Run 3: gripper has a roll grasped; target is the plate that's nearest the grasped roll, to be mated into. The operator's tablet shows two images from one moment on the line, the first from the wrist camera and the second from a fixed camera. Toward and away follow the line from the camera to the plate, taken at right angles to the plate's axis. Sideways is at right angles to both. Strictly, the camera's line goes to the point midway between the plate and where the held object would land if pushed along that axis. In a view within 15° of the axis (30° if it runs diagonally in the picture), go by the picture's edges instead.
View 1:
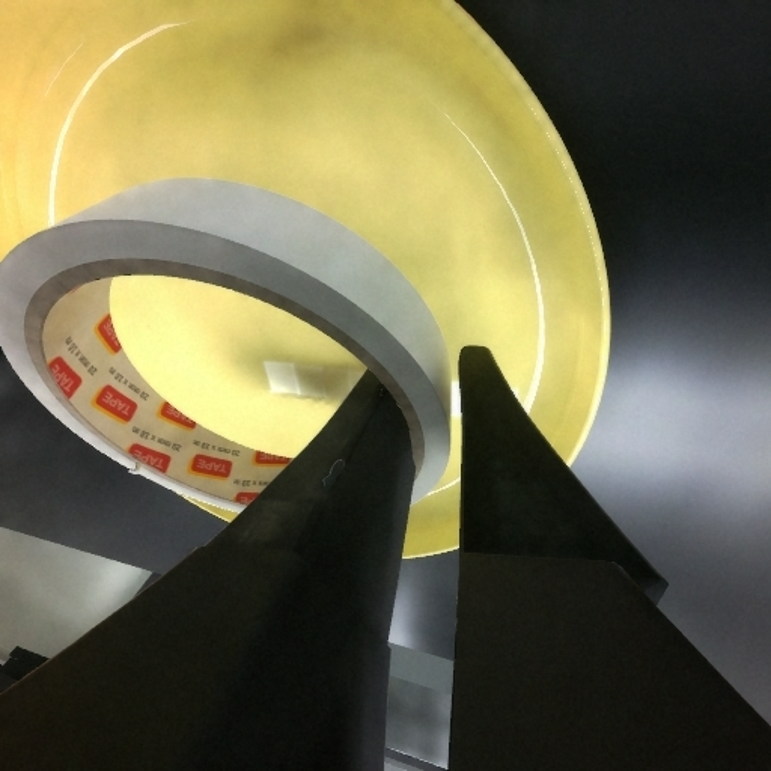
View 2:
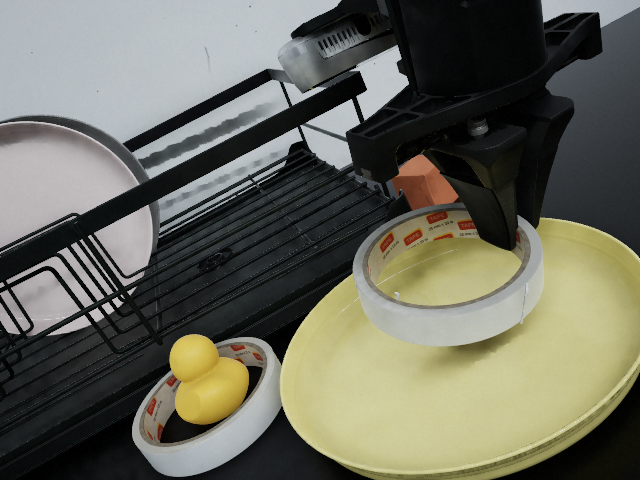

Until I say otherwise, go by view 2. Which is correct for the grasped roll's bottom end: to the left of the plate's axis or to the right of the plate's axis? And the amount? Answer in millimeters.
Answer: 8.0 mm right

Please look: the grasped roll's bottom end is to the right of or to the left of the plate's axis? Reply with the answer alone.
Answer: right

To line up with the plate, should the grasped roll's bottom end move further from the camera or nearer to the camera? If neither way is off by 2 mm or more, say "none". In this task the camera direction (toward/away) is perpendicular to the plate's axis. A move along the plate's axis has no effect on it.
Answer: nearer

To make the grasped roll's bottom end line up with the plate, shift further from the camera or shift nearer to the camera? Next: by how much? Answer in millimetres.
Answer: 12.6 mm nearer

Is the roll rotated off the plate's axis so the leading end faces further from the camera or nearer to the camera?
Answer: further

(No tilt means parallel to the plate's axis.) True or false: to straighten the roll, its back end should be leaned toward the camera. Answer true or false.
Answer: false

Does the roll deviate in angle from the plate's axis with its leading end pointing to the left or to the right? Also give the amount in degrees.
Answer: 9° left
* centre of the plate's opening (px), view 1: [259, 382]
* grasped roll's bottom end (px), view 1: [270, 380]
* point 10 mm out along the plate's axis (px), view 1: [240, 402]
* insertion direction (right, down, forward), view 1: [0.25, -0.56, 0.79]
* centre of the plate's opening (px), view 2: [445, 317]
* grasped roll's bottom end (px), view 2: [449, 282]
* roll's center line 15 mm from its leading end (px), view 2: [445, 259]
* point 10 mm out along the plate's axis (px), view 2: [439, 301]
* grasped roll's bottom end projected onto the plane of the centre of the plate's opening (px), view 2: [455, 298]
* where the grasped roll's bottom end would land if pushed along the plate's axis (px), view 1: [288, 360]

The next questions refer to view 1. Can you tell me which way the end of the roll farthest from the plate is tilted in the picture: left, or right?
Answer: Right
